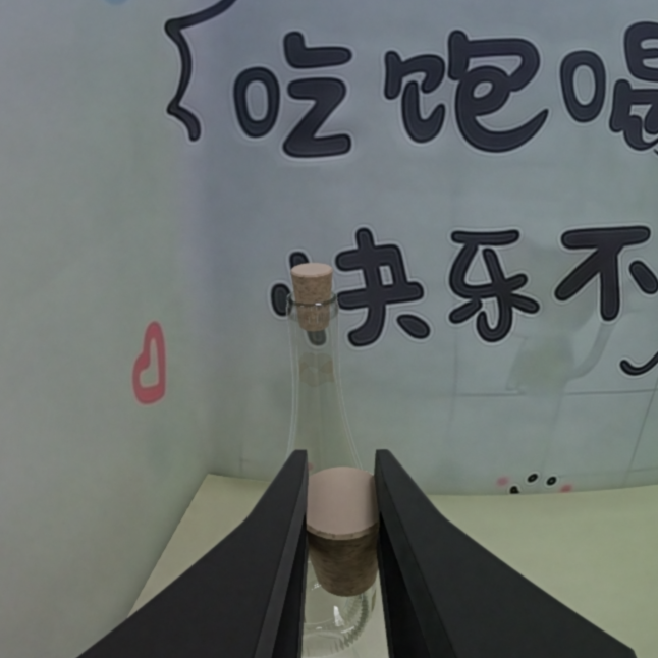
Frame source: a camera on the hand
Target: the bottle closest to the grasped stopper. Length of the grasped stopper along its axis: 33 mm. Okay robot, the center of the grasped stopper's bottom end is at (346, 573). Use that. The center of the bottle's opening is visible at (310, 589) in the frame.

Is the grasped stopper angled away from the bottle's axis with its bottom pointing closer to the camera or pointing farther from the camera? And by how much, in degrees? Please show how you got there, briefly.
If it were straight, the grasped stopper would be seen about 35° from end-on
It's seen about 32° from end-on
Its top leans 35 - 32 = 3° closer to the camera, so its bottom points farther from the camera
Final answer: farther, 3 degrees
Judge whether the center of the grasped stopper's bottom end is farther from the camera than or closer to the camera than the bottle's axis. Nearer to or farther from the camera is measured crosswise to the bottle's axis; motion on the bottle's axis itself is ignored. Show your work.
Bottom at (346, 573), bottle at (310, 589)
Gap along the axis ≈ 1.4 mm
Pushed straight in, it lands at (346, 576)
Its miss has a component of 11.0 px farther from the camera
Scale that way ≈ 2.83 px/mm
Offset = 11.0 / 2.83 = 3.9 mm
Final answer: farther
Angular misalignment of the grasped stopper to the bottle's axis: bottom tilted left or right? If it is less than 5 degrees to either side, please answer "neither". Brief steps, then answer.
Bottom at (346, 573)
30 mm back along its center line: (342, 507)
If it were straight, that would be at (343, 502)
The difference has a component of 1.9 px left
At about 4.27 px/mm, that's 1.9 / 4.27 = 0.4 mm
Its top leans asin(0.4 / 30) = 1° that way, so its bottom points right
Final answer: neither
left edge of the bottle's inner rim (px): (269, 591)
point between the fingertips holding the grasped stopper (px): (341, 468)
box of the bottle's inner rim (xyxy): [269, 559, 350, 622]
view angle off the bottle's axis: 33 degrees
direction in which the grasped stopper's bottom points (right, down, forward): [0.02, 0.92, 0.38]
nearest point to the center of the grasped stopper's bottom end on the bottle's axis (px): (309, 587)
